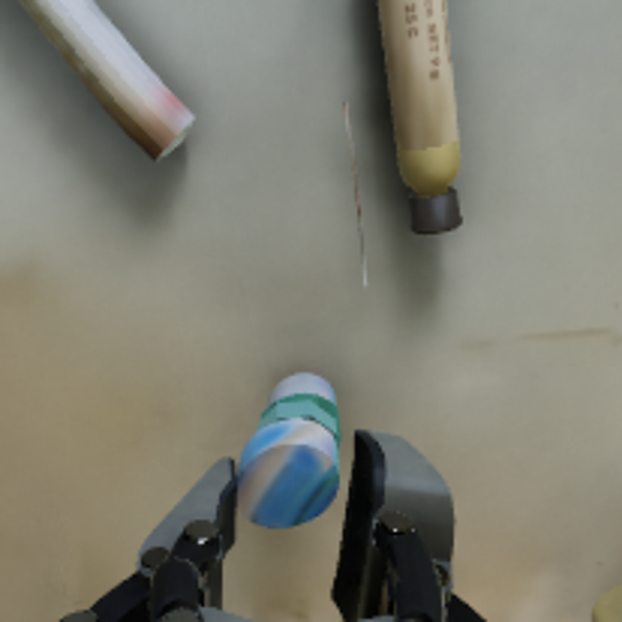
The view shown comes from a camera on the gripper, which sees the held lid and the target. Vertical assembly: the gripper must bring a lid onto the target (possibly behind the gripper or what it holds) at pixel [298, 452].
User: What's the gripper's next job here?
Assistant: Swing the lid's tail end 5 deg nearer to the camera, pivoting on its leading end. Shift the lid 3.3 mm to the right and 0.5 mm further from the camera. Then push it straight on.
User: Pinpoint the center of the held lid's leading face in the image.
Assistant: (288, 460)
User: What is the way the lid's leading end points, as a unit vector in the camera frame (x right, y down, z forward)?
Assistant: [-0.01, -0.47, 0.88]
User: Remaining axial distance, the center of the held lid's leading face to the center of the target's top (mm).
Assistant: 5.3 mm
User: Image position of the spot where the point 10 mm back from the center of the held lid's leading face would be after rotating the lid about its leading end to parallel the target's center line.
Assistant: (288, 477)
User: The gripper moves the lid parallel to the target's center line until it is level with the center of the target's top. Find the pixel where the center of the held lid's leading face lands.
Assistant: (287, 451)
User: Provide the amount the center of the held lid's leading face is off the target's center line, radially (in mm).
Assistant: 3.3
